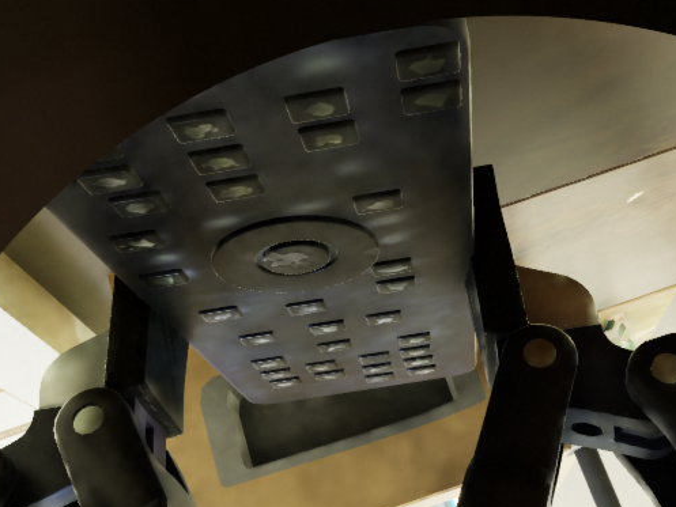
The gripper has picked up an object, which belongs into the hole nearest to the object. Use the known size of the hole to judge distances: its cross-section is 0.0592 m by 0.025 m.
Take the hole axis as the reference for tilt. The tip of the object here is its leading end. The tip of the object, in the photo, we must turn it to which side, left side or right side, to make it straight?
left
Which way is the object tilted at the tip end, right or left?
Right
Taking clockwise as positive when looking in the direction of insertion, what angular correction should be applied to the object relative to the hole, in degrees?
-11°
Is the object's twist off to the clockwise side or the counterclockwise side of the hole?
clockwise
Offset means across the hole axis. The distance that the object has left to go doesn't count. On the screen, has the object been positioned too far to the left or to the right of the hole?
It has been positioned too far to the right.
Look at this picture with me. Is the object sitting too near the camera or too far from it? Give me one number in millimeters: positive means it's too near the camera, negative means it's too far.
-6.2 mm
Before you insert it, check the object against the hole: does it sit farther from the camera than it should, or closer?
Farther
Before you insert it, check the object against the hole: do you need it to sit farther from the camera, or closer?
Closer
